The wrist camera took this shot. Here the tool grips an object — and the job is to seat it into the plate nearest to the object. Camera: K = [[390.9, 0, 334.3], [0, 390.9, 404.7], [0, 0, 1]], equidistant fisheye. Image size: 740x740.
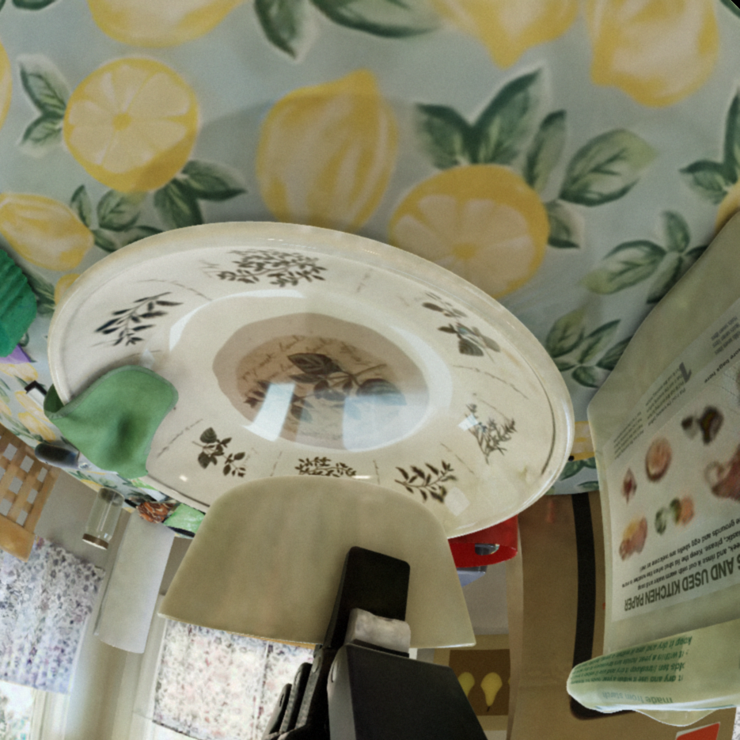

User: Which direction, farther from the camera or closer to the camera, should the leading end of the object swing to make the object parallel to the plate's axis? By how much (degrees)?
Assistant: 1° closer

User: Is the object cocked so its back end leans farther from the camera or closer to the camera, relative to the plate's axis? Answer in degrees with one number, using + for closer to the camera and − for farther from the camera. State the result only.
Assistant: +1

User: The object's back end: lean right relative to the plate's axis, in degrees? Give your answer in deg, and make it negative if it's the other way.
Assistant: +3

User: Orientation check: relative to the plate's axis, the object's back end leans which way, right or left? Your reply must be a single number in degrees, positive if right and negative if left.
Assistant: +3

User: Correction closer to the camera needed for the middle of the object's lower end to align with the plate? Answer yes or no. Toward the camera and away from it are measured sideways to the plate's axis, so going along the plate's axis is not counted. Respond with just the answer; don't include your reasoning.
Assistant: No

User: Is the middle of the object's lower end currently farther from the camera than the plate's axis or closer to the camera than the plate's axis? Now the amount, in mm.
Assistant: 32.2 mm closer

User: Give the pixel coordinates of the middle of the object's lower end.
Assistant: [327, 515]

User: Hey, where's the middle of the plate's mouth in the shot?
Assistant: [290, 470]

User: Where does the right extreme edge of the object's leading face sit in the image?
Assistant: [422, 524]

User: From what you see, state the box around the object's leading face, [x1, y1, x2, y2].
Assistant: [228, 471, 427, 542]

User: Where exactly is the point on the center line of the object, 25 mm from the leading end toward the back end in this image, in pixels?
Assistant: [322, 561]

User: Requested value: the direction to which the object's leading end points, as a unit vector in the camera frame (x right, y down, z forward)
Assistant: [0.08, -0.81, 0.58]

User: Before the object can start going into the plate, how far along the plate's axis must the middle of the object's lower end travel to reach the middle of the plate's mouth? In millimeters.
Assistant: 35.5 mm

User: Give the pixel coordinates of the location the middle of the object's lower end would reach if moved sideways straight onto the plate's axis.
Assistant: [279, 523]

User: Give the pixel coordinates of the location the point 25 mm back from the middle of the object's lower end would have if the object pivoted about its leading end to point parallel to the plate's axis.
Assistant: [319, 561]

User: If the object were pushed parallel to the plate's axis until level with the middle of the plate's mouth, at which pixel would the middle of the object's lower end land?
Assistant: [336, 455]
